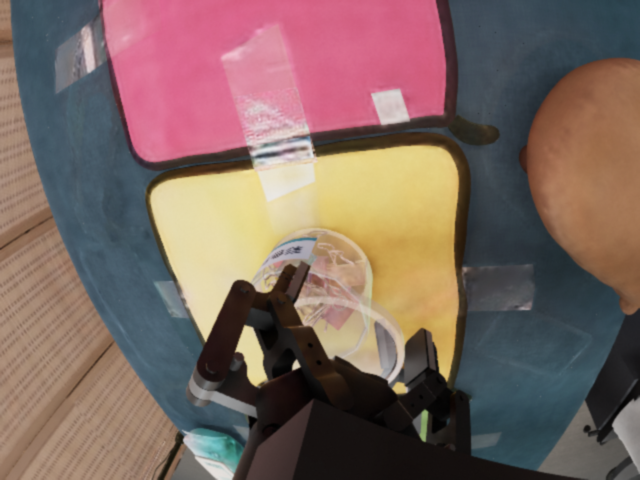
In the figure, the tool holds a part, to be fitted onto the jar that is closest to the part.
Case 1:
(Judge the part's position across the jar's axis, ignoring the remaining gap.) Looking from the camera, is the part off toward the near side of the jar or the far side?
Far side
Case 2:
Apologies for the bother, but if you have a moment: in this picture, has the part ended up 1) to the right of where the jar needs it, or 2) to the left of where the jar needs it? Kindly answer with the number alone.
1
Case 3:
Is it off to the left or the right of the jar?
right
